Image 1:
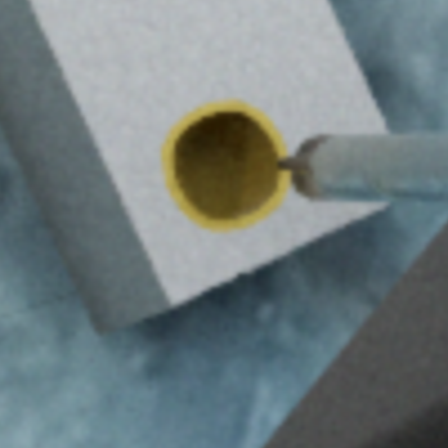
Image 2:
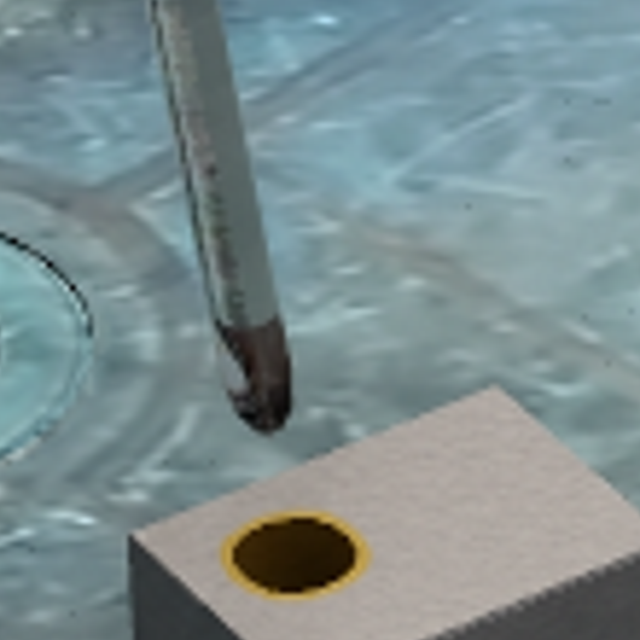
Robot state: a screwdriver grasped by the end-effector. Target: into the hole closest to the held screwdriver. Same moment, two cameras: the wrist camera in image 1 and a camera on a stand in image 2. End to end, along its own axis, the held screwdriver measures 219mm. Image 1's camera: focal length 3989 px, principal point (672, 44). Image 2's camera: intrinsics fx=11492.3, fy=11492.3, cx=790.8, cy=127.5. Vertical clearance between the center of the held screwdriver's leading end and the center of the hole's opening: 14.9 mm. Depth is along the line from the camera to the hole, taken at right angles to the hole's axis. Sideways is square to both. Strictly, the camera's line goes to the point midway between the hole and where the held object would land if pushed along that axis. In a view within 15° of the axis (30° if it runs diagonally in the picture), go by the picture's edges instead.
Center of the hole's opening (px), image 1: (226, 165)
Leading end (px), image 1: (294, 167)
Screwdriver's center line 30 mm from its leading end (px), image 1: (406, 168)
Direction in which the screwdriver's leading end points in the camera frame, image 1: [-0.40, 0.03, 0.92]
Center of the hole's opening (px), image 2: (294, 555)
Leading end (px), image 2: (268, 431)
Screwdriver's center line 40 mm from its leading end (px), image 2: (192, 57)
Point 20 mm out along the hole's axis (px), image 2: (287, 363)
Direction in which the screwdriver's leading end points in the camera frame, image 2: [0.13, 0.77, 0.62]
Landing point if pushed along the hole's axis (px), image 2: (274, 574)
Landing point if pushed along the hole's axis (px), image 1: (250, 187)

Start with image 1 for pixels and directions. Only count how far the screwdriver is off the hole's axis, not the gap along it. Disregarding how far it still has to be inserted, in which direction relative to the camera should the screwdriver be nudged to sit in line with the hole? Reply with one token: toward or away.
toward

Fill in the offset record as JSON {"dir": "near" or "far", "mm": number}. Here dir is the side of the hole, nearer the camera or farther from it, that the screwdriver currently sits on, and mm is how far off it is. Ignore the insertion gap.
{"dir": "far", "mm": 1.2}

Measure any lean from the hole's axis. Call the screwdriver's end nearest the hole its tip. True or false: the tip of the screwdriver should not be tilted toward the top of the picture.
True

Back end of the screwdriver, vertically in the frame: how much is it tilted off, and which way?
7.9°, down

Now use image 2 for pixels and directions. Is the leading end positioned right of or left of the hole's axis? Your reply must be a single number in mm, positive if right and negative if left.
-1.8

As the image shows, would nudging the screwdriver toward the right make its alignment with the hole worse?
No
